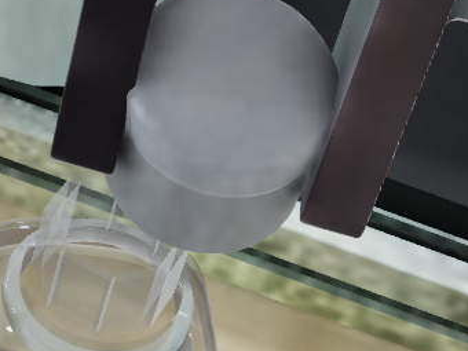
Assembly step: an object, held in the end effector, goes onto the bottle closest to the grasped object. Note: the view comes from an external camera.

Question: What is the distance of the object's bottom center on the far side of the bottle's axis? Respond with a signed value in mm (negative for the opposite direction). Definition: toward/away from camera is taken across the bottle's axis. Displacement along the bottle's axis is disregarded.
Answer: -0.5

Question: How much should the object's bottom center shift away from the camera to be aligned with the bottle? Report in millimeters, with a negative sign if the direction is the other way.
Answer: 0.5

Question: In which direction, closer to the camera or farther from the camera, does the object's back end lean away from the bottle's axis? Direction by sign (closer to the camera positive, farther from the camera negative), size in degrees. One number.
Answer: 14.6

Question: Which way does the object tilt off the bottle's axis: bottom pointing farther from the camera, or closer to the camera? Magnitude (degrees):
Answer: 14.6° farther
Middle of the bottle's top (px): [118, 223]
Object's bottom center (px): [202, 164]
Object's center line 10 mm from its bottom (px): [218, 119]
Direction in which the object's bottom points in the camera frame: [-0.19, 0.45, 0.87]
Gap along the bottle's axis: 14.1 mm
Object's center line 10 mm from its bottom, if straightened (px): [222, 101]
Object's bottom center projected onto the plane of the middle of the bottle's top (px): [176, 244]
